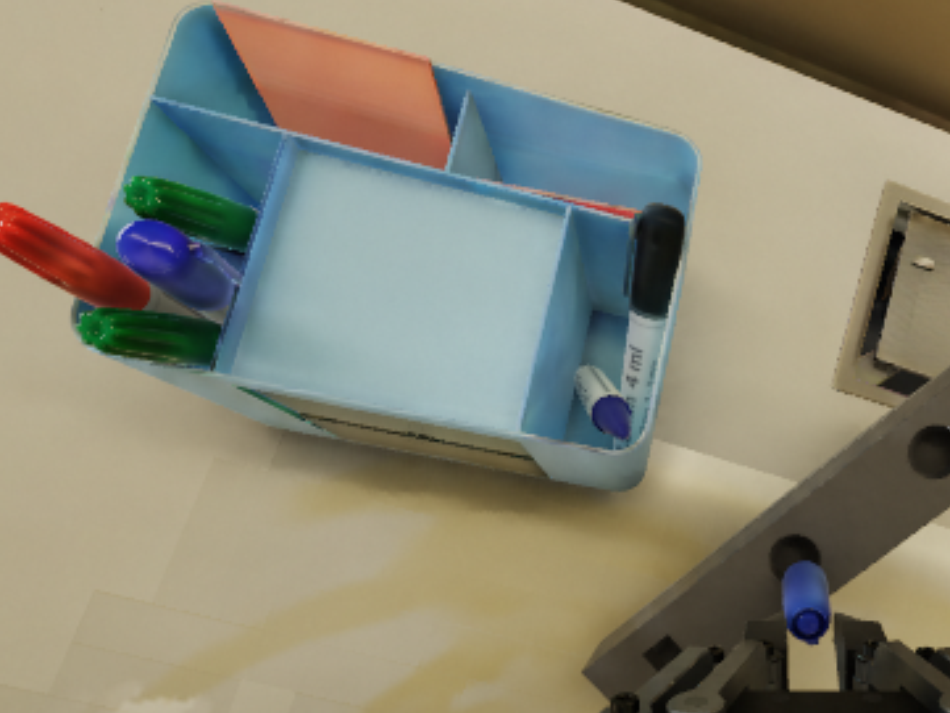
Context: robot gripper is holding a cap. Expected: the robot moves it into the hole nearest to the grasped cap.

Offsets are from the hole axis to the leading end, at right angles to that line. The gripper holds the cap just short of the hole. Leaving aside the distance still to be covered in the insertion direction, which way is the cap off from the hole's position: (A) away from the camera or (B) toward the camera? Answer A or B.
A
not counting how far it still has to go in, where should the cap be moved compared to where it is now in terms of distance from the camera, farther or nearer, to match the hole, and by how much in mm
nearer, 8.6 mm
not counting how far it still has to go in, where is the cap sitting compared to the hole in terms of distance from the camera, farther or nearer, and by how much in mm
farther, 8.6 mm
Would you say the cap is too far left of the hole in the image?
No
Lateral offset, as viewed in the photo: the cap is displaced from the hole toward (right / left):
Right
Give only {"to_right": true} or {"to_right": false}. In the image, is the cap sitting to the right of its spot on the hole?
{"to_right": true}
